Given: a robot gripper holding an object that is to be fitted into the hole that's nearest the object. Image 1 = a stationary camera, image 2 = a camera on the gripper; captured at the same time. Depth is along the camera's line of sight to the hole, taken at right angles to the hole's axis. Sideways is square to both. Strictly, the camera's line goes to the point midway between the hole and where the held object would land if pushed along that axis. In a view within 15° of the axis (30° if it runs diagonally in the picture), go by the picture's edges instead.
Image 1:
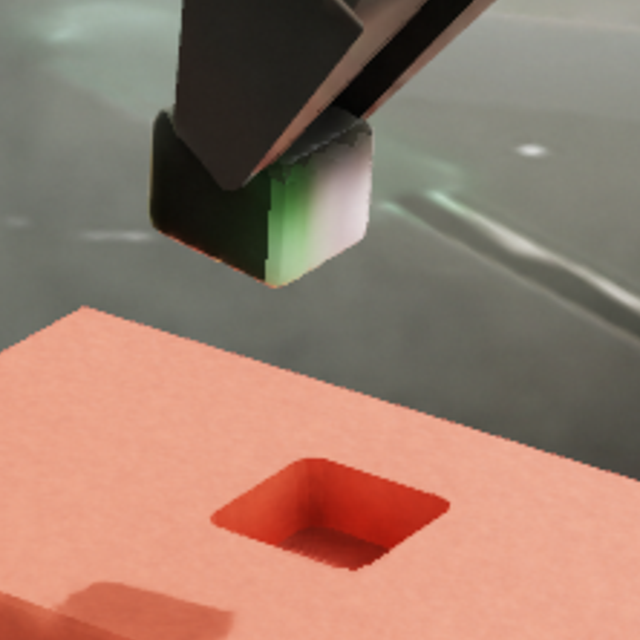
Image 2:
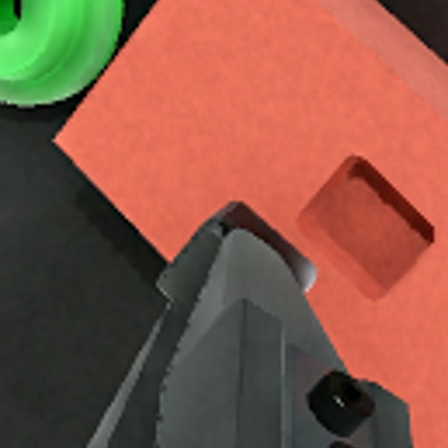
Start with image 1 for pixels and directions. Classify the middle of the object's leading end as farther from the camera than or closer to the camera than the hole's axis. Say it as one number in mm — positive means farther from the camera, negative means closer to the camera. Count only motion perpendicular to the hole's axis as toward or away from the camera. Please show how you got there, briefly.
Image 1: leading end at [257, 236], hole at [330, 511]
Image 2: leading end at [253, 264], hole at [364, 227]
Let g be the gap along the axis, d the offset away from image 1's camera, and s the offset to the right in image 1
s ≈ -4.4 mm
In image 1 it looks 21.8 mm out along the axis: 0.88 g + 0.48 d = 21.8
In image 2 it looks -0.6 mm across the axis (down is positive): -0.92 d + 0.4 s = -0.6
Solving: g = 25.5 mm, d = -1.3 mm
Final answer: -1.3
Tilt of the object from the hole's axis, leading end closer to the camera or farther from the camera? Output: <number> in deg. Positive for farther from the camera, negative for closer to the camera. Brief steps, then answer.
If it were straight, the object would be seen about 65° from end-on
It's seen about 58° from end-on
Its rear end leans 65 - 58 = 7° closer to the camera, so its leading end points farther from the camera
Final answer: 7
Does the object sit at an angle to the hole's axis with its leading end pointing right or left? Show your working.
Leading end at [257, 236]
10 mm back along its center line: [263, 125]
If it were straight, that would be at [249, 118]
The difference has a component of 14.1 px right
At about 13.06 px/mm, that's 14.1 / 13.06 = 1.1 mm
Its rear end leans asin(1.1 / 10) = 6° that way, so its leading end points left
Final answer: Left
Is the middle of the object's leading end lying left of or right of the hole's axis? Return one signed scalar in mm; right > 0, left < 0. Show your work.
Leading end at [257, 236], hole at [330, 511]
Gap along the axis ≈ 25.5 mm
Pushed straight in, it lands at [276, 522]
Its miss has a component of 54.1 px left
Scale that way ≈ 12.27 px/mm
Offset = 54.1 / 12.27 = 4.4 mm
Final answer: -4.4
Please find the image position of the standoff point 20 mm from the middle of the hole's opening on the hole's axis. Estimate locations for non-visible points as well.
[317, 290]
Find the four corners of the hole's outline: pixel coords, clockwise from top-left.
[200, 520], [307, 453], [460, 503], [354, 574]
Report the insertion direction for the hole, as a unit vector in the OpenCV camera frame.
[0.03, 0.86, 0.51]
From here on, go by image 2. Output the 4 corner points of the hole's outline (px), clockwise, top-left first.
[353, 148], [441, 232], [374, 306], [291, 222]
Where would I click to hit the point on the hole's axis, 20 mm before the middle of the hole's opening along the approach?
[304, 250]
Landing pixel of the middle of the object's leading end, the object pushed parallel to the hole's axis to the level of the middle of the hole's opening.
[333, 234]
